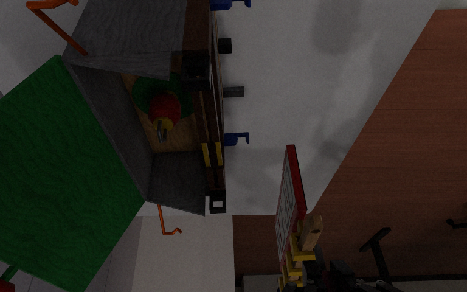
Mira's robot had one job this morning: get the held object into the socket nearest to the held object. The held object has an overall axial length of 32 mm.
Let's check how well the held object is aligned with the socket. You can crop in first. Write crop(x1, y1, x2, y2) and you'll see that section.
crop(270, 192, 370, 292)
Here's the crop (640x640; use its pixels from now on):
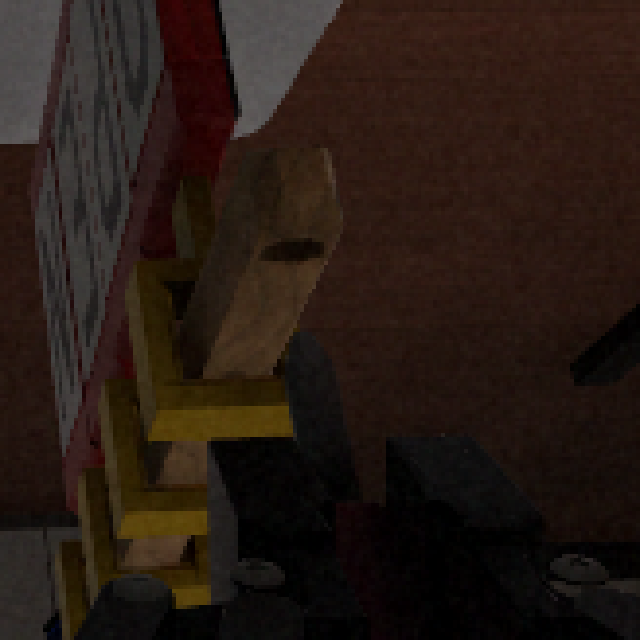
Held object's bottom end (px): (301, 333)
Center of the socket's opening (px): (292, 251)
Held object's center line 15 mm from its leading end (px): (330, 481)
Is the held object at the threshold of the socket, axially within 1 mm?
No
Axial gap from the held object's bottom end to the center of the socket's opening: 9.8 mm
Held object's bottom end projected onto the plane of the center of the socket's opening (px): (283, 241)
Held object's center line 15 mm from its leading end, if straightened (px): (332, 485)
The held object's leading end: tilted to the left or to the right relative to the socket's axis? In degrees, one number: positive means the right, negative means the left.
1
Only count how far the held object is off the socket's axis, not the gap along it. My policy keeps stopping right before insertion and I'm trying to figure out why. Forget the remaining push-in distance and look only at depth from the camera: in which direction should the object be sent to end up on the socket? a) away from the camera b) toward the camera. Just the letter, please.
a
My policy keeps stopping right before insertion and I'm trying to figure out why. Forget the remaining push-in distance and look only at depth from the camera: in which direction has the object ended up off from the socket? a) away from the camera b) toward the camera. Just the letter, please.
b
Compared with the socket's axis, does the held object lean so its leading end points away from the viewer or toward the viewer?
Away
